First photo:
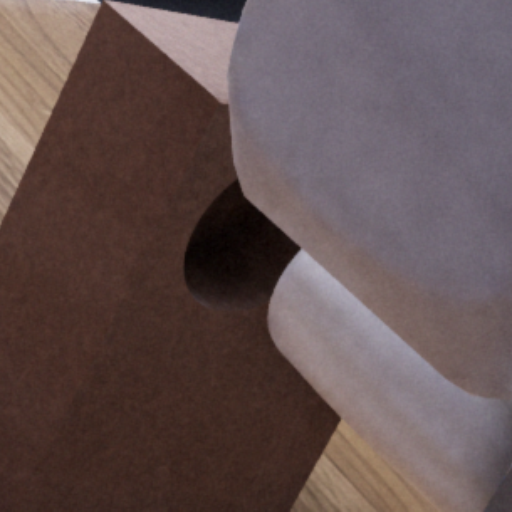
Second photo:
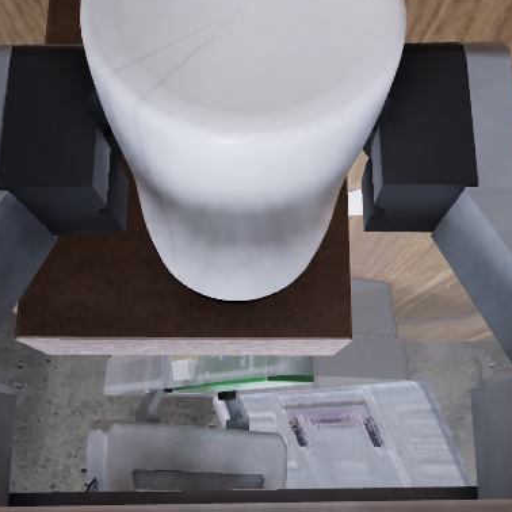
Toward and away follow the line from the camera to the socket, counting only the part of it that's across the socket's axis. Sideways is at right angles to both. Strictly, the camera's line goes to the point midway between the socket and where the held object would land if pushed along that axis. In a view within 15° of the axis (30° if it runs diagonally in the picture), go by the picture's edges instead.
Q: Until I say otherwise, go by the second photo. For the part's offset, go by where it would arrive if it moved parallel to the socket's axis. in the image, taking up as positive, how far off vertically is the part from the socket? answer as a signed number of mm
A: -3 mm

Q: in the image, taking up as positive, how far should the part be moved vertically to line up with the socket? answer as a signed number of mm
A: +3 mm

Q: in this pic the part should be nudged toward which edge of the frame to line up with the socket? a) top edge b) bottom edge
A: a
